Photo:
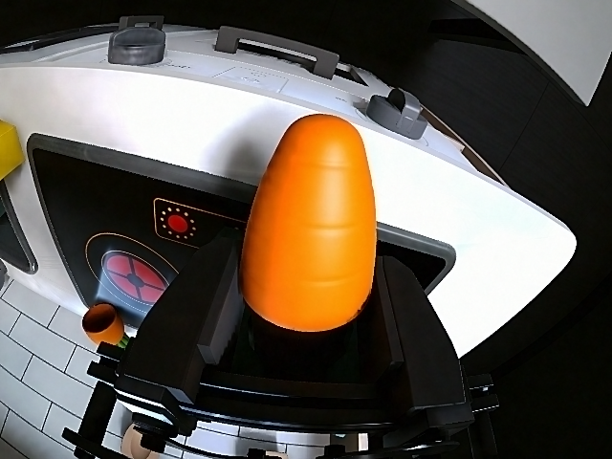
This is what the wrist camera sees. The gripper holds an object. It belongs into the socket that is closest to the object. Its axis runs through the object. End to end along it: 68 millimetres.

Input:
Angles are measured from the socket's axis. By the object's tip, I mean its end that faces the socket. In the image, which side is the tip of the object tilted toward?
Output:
Left

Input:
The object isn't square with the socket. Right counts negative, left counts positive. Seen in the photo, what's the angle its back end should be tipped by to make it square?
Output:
4.1°

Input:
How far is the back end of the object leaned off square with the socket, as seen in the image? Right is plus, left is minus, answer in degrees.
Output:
4.1°

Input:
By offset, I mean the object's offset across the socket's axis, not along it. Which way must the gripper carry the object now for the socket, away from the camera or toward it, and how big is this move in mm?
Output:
Away from the camera, 2.5 mm.

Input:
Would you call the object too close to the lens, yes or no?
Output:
Yes

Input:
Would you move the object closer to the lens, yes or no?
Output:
No

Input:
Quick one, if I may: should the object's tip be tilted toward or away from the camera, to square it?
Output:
Away

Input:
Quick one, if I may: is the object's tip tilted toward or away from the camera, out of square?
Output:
Toward

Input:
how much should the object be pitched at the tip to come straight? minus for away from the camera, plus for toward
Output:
-7.1°
